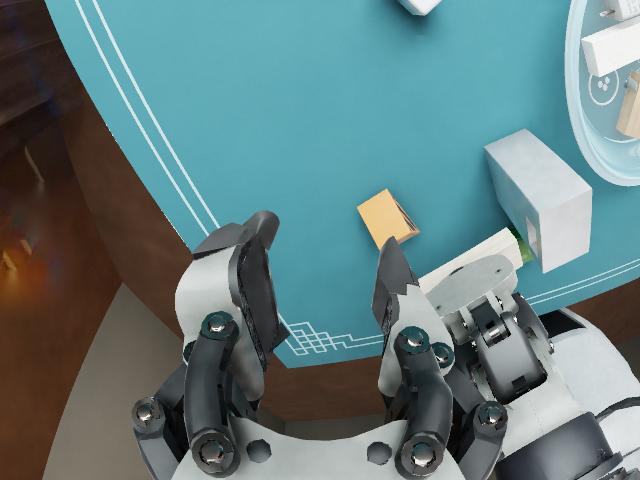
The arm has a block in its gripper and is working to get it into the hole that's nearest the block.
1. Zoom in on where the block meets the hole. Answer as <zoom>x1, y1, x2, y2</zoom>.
<zoom>470, 180, 570, 280</zoom>
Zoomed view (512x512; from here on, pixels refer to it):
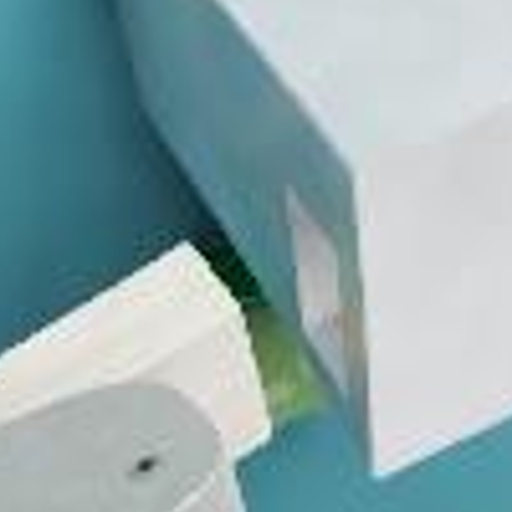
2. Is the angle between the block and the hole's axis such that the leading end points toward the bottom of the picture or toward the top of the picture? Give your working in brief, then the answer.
Leading end at (233,341)
10 mm back along its center line: (174,377)
If it were straight, that would be at (170,369)
The difference has a component of 9.8 px toward the bottom of the picture
At about 7.29 px/mm, that's 9.8 / 7.29 = 1.3 mm
Its tail end leans asin(1.3 / 10) = 7° that way, so its leading end points toward the top of the picture
Answer: Up
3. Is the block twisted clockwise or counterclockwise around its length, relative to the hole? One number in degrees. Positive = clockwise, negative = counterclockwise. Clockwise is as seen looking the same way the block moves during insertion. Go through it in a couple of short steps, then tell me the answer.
Across its leading end, its midline runs from (208,308) to (259,375)
Matched to the hole, that would run from (208,308) to (259,375)
So it's rolled about 0°
Answer: 0
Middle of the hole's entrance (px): (318,293)
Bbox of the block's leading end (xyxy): [187, 238, 274, 438]
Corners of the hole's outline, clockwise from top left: (284,179), (335,252), (347,401), (303,328)
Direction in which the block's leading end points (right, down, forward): [0.81, -0.50, -0.32]
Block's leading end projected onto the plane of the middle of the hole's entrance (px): (323,300)
